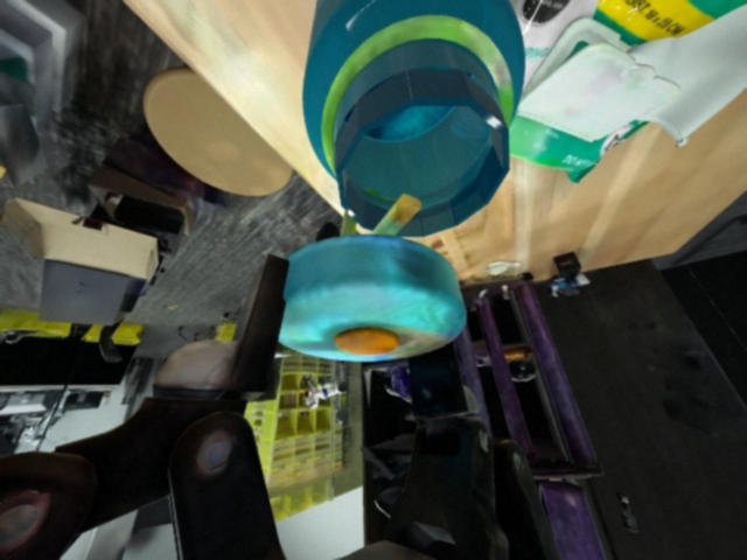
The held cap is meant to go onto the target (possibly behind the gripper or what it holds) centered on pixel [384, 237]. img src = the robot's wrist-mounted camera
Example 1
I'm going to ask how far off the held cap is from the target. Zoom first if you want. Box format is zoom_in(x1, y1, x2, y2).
zoom_in(200, 110, 520, 430)
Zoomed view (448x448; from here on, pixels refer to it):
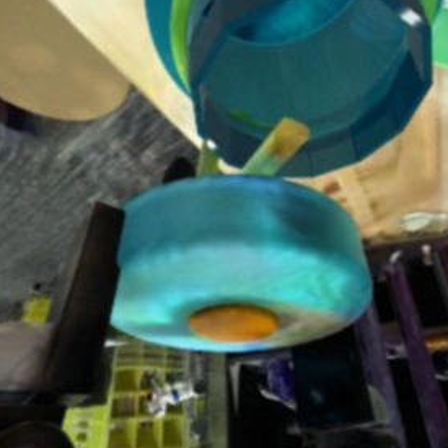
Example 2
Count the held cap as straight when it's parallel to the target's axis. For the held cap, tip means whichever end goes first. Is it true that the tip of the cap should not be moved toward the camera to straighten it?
No
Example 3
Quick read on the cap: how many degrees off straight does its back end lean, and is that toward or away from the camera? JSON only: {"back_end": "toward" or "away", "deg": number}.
{"back_end": "toward", "deg": 8}
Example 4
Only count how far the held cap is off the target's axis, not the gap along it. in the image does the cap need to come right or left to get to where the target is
right
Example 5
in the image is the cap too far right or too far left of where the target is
too far left
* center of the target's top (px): (257, 178)
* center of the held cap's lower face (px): (233, 259)
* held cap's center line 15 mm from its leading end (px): (234, 309)
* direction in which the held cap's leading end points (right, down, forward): [-0.03, -0.83, 0.56]
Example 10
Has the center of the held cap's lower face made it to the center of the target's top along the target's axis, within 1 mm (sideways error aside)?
no
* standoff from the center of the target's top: 28.6 mm
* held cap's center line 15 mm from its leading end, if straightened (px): (234, 311)
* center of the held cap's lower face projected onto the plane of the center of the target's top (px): (230, 176)
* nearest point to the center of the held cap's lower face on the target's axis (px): (263, 260)
